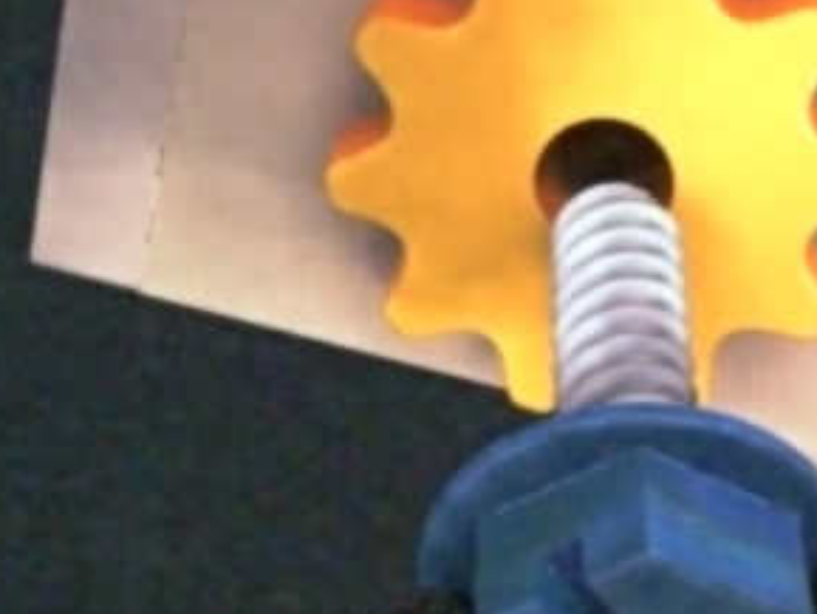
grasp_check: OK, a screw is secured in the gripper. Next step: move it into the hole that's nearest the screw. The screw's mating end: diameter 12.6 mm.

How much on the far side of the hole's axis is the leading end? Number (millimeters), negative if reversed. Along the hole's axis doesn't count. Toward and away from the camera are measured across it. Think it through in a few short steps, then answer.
Leading end at (608, 229), hole at (603, 184)
Gap along the axis ≈ 1.3 mm
Pushed straight in, it lands at (609, 223)
Its miss has a component of 38.4 px away from the camera
Scale that way ≈ 9.47 px/mm
Offset = 38.4 / 9.47 = 4.1 mm
Final answer: +4.1
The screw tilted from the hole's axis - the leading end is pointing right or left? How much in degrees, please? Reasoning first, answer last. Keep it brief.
Leading end at (608, 229)
30 mm back along its center line: (619, 432)
If it were straight, that would be at (594, 389)
The difference has a component of 29.8 px right
At about 11.96 px/mm, that's 29.8 / 11.96 = 2.5 mm
Its rear end leans asin(2.5 / 30) = 5° that way, so its leading end points left
Final answer: Left, 5°
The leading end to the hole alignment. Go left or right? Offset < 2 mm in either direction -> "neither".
neither
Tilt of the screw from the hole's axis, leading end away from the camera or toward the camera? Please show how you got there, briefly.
If it were straight, the screw would be seen about 26° from end-on
It's seen about 35° from end-on
Its rear end leans 35 - 26 = 9° away from the camera, so its leading end points toward the camera
Final answer: Toward
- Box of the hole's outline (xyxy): [533, 118, 673, 247]
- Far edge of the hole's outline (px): (597, 247)
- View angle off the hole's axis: 25°
